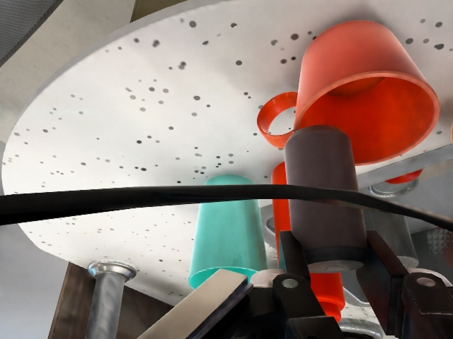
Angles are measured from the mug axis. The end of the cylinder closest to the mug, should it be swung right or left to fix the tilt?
It should be swung left.
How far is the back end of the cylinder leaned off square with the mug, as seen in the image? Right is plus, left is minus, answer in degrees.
-2°
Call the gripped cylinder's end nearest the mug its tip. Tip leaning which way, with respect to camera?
Toward the camera.
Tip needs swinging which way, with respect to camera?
Away from the camera.
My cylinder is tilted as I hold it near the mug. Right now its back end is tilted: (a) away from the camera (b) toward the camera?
a
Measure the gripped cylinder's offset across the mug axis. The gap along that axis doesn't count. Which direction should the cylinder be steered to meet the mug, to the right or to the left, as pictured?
It should be steered to the right.
